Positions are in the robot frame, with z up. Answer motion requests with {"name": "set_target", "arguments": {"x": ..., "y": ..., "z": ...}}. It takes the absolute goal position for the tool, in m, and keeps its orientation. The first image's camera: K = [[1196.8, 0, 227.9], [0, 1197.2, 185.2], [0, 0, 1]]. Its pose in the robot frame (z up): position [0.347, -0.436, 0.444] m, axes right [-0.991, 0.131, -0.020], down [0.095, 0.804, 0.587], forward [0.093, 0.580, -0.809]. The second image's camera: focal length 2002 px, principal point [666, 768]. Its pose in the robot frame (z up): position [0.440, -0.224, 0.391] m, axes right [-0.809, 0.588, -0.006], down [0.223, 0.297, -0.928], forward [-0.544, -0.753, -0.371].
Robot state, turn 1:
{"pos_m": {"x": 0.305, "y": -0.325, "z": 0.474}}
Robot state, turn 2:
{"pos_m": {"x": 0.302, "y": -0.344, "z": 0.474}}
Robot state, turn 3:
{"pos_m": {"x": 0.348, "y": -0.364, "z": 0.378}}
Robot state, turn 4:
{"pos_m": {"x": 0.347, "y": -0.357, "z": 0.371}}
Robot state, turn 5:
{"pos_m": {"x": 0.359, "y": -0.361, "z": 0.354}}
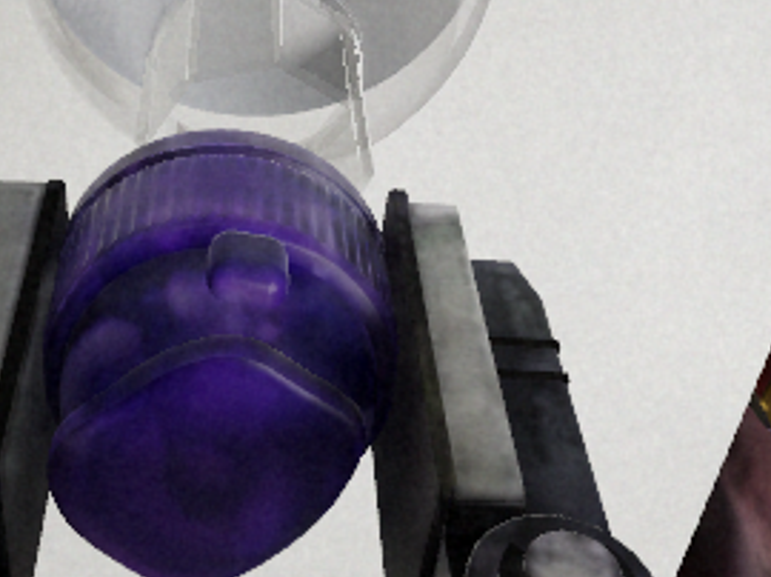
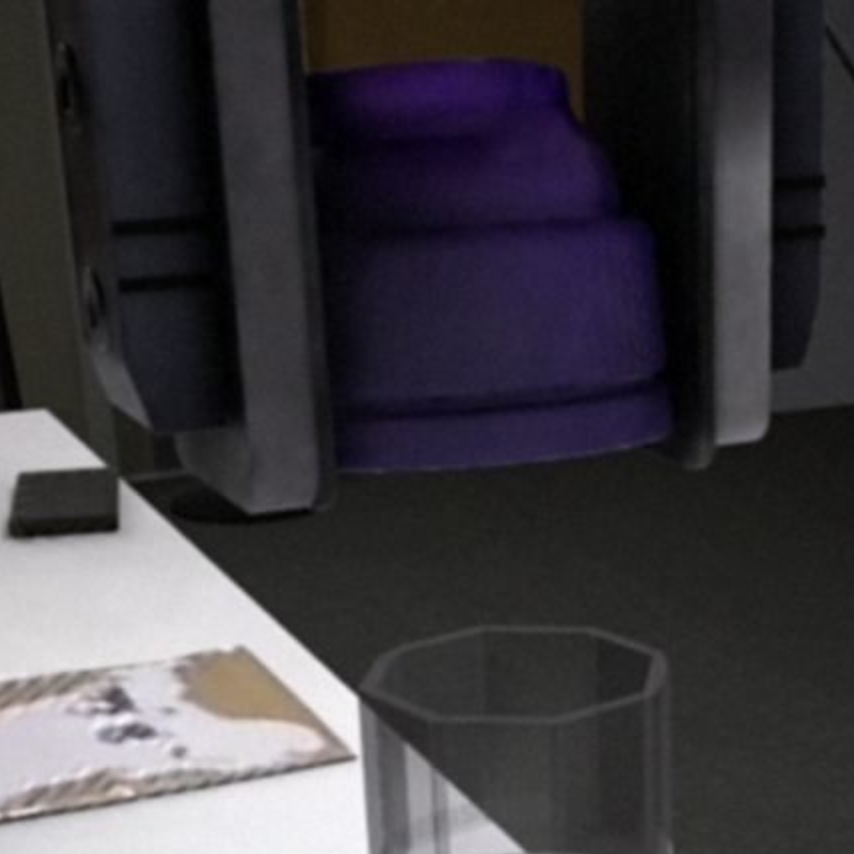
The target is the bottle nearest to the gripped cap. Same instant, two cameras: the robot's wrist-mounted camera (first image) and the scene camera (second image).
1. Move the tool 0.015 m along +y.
{"name": "set_target", "arguments": {"x": 0.359, "y": -0.346, "z": 0.354}}
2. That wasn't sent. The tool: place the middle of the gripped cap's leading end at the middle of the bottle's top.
{"name": "set_target", "arguments": {"x": 0.356, "y": -0.361, "z": 0.335}}
